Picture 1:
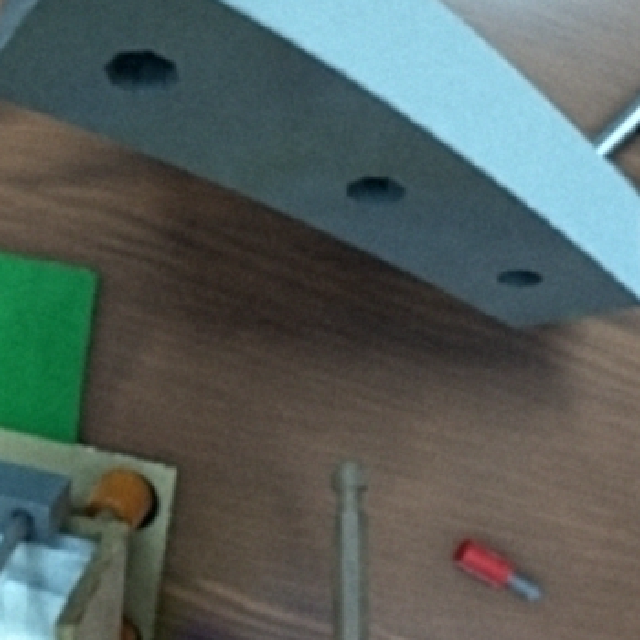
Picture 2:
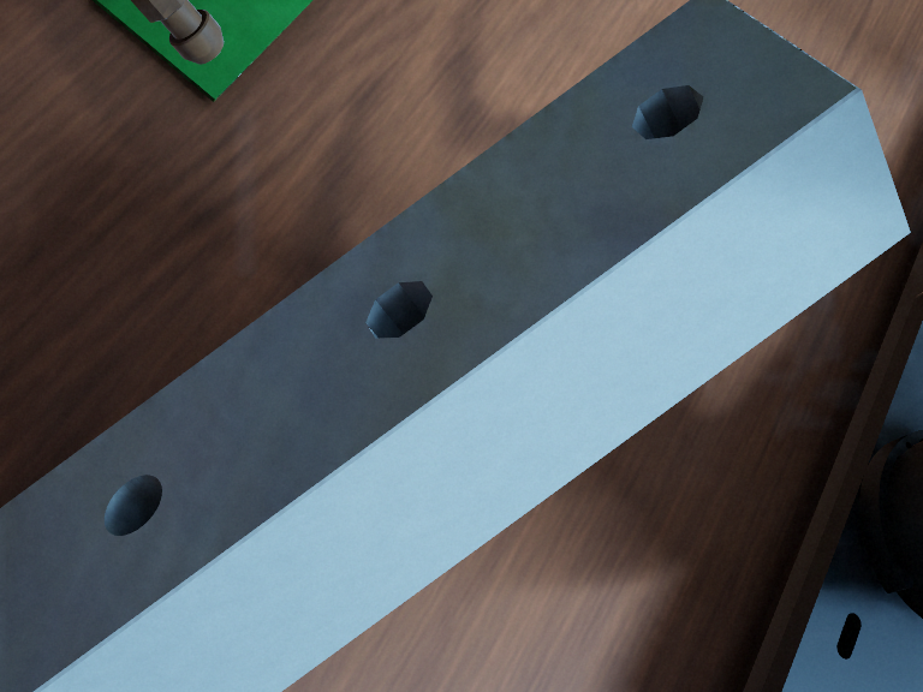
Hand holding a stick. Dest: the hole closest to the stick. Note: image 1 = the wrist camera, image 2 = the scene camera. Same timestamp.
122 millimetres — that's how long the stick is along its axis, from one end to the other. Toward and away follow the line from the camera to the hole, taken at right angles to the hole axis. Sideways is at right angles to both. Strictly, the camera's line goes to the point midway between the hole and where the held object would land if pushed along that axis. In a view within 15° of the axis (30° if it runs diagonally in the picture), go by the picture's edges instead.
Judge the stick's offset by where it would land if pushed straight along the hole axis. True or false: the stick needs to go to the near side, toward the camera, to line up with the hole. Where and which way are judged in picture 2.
True
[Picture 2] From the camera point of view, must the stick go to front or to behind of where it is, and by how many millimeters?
To front, 2.3 mm
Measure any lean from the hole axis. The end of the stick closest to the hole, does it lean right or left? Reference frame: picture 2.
It leans right.
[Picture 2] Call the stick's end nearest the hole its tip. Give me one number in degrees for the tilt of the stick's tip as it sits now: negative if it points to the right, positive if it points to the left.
-2.8°
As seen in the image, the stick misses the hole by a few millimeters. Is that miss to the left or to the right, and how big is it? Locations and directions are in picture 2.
To the right, 1.9 mm
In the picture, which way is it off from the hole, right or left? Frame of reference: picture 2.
right
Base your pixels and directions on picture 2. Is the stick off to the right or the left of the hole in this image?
The right
